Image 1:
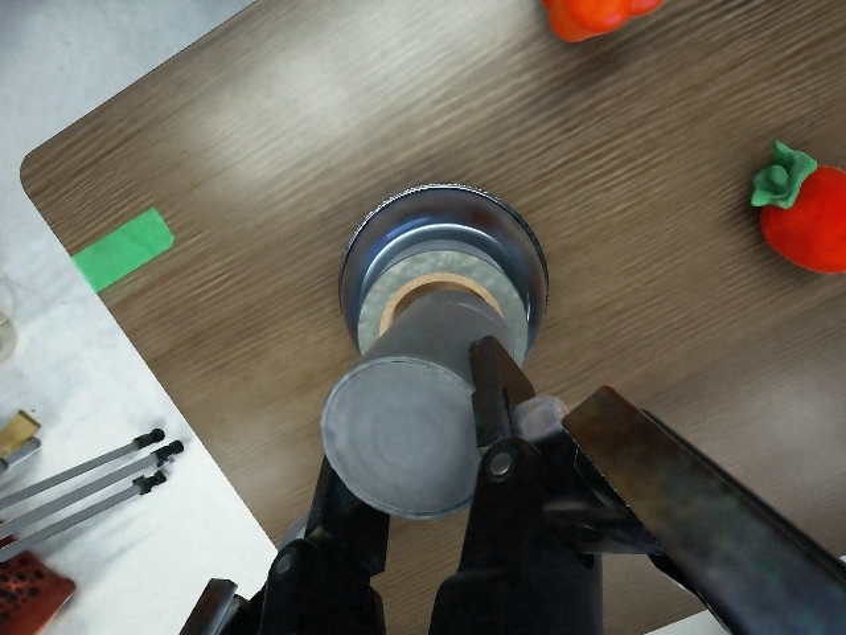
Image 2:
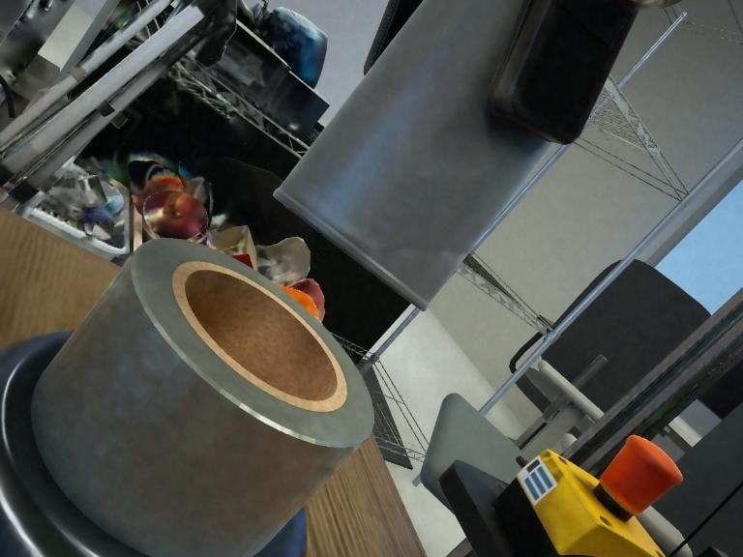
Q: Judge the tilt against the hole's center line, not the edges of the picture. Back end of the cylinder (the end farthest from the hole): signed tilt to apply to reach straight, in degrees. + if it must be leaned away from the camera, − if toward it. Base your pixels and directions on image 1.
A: -2.1°
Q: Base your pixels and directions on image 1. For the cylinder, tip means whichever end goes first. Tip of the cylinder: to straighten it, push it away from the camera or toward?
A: Away
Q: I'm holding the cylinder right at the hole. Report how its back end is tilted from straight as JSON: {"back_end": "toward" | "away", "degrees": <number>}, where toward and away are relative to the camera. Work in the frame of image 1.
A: {"back_end": "away", "degrees": 2.1}
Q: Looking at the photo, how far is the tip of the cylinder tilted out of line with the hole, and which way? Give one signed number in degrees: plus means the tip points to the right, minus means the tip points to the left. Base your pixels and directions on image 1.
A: 10.7°
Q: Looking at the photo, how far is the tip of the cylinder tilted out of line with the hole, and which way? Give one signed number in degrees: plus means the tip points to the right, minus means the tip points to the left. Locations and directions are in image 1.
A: 10.7°
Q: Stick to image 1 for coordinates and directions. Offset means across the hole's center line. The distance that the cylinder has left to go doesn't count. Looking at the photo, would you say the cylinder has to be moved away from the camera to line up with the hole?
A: Yes
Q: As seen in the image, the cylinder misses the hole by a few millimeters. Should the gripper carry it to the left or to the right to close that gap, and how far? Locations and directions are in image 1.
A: To the left, 3.4 mm
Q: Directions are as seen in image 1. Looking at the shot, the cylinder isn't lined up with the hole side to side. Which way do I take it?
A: Left
